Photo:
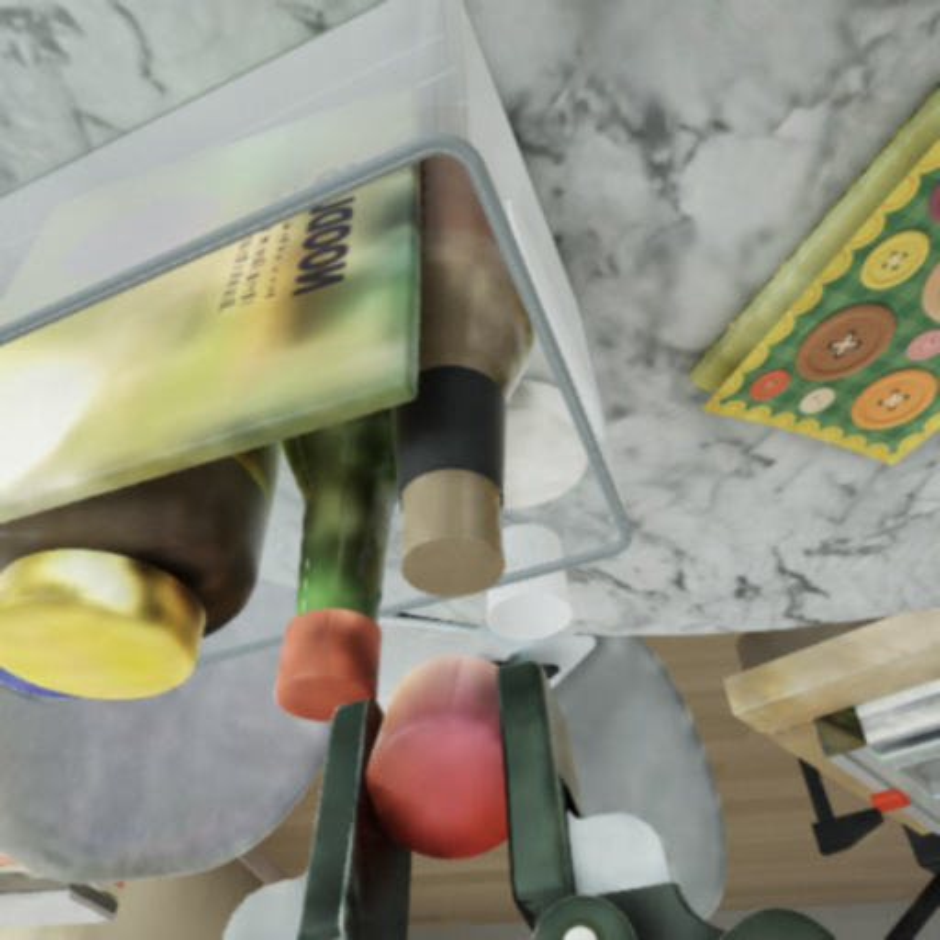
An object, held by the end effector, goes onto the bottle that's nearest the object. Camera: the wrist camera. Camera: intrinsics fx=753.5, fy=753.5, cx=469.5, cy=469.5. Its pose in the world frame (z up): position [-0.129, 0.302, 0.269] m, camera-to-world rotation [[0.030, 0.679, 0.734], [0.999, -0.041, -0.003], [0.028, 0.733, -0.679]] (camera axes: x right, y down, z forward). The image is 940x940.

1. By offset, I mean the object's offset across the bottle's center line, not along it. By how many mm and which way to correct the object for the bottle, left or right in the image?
1 mm left
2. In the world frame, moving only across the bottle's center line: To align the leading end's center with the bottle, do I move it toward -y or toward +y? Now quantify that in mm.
1 mm -y
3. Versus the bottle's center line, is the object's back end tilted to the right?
No
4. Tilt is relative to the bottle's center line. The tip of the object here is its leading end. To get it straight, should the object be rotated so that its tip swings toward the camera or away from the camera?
Toward the camera
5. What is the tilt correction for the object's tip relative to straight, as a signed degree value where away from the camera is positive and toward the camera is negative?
-32°
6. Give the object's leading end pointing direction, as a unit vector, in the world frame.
[0.53, 0.07, -0.84]
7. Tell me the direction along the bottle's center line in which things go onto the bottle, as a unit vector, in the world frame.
[0.00, 0.00, -1.00]
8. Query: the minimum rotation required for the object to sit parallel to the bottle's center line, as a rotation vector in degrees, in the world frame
[-4, 32, 0]
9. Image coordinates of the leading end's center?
(459, 718)
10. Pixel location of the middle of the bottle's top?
(453, 568)
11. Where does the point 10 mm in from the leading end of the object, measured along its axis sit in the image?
(454, 755)
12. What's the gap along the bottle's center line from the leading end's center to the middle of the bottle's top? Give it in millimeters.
32 mm
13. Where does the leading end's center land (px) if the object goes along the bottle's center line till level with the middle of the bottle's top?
(456, 567)
